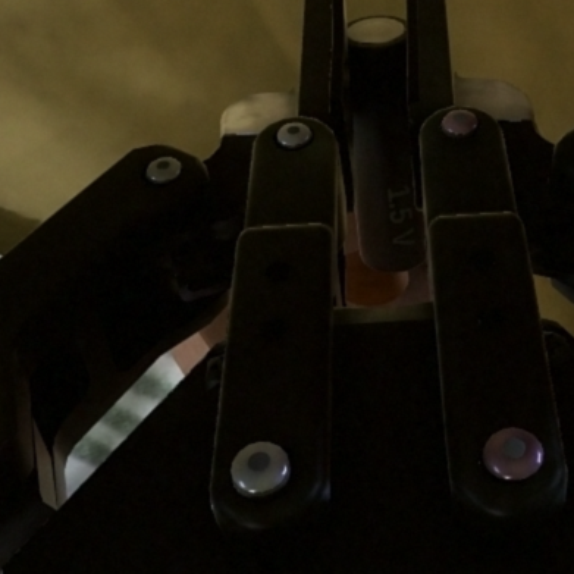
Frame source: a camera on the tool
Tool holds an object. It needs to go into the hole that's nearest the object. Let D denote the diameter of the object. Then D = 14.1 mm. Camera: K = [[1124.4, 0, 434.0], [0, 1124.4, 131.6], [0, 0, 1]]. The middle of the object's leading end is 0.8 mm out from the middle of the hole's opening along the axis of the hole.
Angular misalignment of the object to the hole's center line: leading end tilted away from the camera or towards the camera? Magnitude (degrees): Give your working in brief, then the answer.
Leading end at (396, 257)
50 mm back along its center line: (375, 32)
If it were straight, that would be at (404, 54)
The difference has a component of 24.6 px away from the camera
At about 3.3 px/mm, that's 24.6 / 3.3 = 7.5 mm
Its rear end leans asin(7.5 / 50) = 9° that way, so its leading end points towards the camera
Answer: towards, 9°
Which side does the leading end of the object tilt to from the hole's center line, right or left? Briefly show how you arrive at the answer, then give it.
Leading end at (396, 257)
50 mm back along its center line: (375, 32)
If it were straight, that would be at (404, 54)
The difference has a component of 29.4 px left
At about 5.73 px/mm, that's 29.4 / 5.73 = 5.1 mm
Its rear end leans asin(5.1 / 50) = 6° that way, so its leading end points right
Answer: right
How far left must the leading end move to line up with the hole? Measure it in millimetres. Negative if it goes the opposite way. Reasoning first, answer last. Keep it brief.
Leading end at (396, 257), hole at (369, 276)
Gap along the axis ≈ 0.8 mm
Pushed straight in, it lands at (395, 260)
Its miss has a component of 25.6 px right
Scale that way ≈ 5.03 px/mm
Offset = 25.6 / 5.03 = 5.1 mm
Answer: 5.1
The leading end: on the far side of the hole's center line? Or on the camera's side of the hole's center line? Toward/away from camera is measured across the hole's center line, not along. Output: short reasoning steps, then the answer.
Leading end at (396, 257), hole at (369, 276)
Gap along the axis ≈ 0.8 mm
Pushed straight in, it lands at (395, 260)
Its miss has a component of 17.0 px away from the camera
Scale that way ≈ 3.67 px/mm
Offset = 17.0 / 3.67 = 4.6 mm
Answer: far side
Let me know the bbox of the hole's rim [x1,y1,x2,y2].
[331, 249, 408, 305]
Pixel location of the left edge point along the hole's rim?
(330, 275)
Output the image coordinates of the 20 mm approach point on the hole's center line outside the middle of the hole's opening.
(371, 202)
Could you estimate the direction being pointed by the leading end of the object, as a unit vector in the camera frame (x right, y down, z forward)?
[0.05, 0.86, 0.51]
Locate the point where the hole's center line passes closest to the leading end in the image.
(369, 273)
